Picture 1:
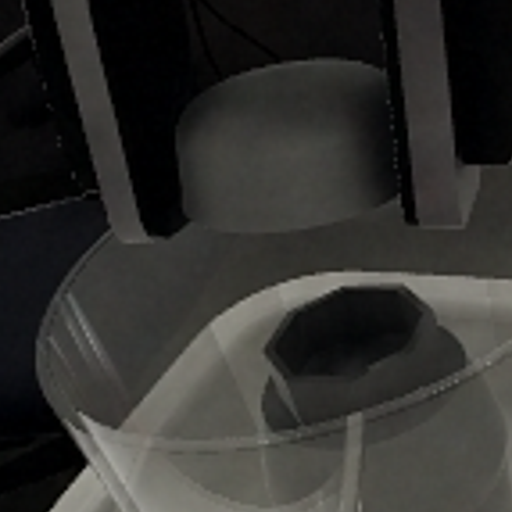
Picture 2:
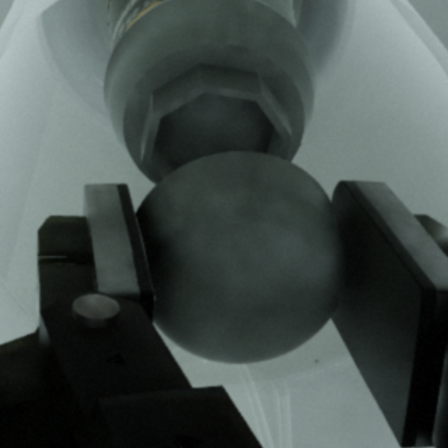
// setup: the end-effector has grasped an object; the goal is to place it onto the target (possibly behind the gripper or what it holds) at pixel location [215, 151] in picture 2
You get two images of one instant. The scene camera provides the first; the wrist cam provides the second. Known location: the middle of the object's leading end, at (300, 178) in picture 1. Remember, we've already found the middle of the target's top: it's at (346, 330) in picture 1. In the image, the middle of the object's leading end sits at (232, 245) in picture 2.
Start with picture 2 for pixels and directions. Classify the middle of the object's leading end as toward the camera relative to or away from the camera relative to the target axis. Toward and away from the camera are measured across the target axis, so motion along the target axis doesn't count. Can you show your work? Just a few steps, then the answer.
Picture 2: leading end at (232, 245), target at (215, 151)
Picture 1: leading end at (300, 178), target at (346, 330)
Let g be the gap along the axis, d the offset away from picture 2's camera, and s the offset to the right in picture 2
s ≈ 0.7 mm
In picture 2 it looks 14.2 mm out along the axis: 0.5 g + 0.87 d = 14.2
In picture 1 it looks 20.4 mm out along the axis: 0.85 g - 0.52 d - 0.11 s = 20.4
Solving: g = 25.2 mm, d = 1.8 mm
So: away
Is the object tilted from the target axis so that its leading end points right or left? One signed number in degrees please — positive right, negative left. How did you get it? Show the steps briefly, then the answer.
Leading end at (232, 245)
10 mm back along its center line: (244, 282)
If it were straight, that would be at (237, 285)
The difference has a component of 7.8 px right
At about 7.27 px/mm, that's 7.8 / 7.27 = 1.1 mm
Its back end leans asin(1.1 / 10) = 6° that way, so its leading end points left
So: -6
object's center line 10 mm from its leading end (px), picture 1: (287, 105)
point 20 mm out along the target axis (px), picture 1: (307, 209)
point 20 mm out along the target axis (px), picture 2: (223, 215)
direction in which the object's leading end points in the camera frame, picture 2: [0.01, -0.42, 0.91]
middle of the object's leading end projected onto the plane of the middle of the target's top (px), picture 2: (221, 159)
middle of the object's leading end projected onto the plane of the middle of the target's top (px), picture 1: (351, 337)
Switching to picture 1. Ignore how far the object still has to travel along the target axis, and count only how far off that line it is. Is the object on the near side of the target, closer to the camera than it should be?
Yes
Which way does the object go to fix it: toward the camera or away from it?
Away from the camera, 1.9 mm.
